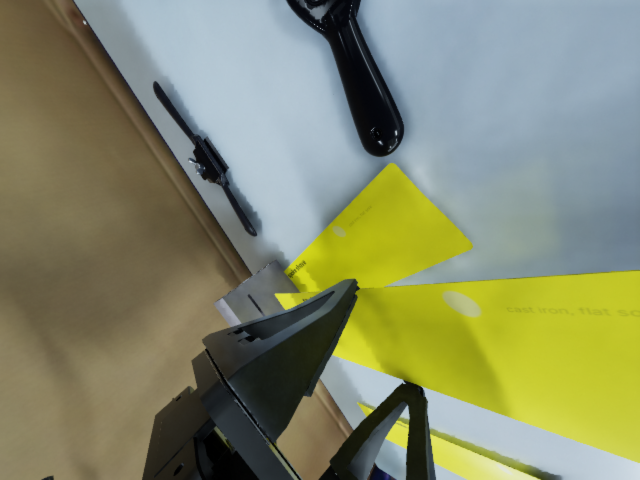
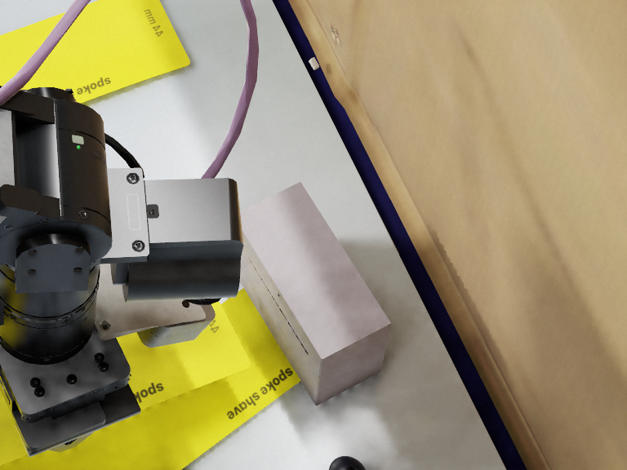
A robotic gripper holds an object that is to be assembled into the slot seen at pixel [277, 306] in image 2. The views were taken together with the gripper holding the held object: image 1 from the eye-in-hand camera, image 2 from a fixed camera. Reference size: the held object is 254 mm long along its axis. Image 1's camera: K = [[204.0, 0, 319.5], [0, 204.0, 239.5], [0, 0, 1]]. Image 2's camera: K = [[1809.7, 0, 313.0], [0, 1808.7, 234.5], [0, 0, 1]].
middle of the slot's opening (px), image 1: (268, 320)
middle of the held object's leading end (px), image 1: (292, 320)
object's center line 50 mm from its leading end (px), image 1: (317, 325)
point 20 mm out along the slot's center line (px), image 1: (275, 319)
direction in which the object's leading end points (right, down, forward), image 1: [-0.55, 0.24, 0.80]
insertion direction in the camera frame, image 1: [-0.59, 0.35, 0.73]
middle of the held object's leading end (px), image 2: (227, 316)
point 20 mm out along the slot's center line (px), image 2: (250, 320)
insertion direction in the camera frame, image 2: [0.86, -0.43, 0.25]
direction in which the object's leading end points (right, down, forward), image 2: [0.88, -0.33, 0.34]
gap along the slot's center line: 29.0 mm
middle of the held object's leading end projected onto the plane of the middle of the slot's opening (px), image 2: (267, 296)
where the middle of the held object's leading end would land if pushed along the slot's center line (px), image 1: (281, 322)

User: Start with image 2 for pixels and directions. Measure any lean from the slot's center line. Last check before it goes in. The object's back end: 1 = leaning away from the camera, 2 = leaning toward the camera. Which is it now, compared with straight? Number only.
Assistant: 2

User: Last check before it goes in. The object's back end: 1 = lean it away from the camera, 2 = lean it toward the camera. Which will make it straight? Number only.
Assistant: 1

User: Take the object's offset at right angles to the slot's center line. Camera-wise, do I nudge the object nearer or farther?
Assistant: nearer

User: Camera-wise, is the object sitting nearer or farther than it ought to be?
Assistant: farther

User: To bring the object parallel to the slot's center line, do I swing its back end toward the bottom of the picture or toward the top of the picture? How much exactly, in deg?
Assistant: down, 6 degrees

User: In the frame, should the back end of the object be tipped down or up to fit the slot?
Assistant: down

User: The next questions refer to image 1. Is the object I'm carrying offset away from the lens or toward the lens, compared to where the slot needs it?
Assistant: It's offset away from the lens.

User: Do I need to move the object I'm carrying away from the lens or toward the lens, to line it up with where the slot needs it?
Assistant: I need to move it toward the lens.
